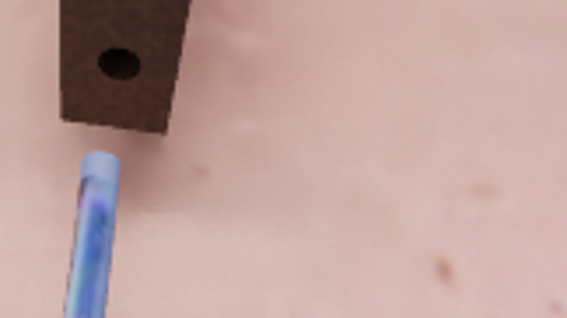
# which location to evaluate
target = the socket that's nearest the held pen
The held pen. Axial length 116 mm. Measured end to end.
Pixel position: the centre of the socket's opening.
(119, 64)
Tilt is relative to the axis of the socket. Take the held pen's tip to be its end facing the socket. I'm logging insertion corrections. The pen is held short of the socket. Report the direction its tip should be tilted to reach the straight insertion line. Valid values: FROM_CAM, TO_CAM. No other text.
FROM_CAM
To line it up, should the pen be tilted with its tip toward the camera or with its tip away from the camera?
Tilt it 4° with its tip away from the camera.
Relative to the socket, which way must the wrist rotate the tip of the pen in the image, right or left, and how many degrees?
Right, 3 degrees
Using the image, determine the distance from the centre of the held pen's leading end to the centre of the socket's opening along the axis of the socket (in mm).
22.4 mm
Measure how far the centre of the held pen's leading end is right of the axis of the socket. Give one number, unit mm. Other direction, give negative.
-0.4
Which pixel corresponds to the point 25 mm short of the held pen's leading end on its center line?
(89, 282)
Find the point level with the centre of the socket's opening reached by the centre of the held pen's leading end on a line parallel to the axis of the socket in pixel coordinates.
(115, 75)
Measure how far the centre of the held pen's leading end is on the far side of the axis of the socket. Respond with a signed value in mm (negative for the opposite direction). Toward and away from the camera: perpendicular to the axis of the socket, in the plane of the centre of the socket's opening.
3.1
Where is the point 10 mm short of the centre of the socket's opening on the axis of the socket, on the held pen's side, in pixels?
(113, 102)
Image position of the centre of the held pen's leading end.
(101, 163)
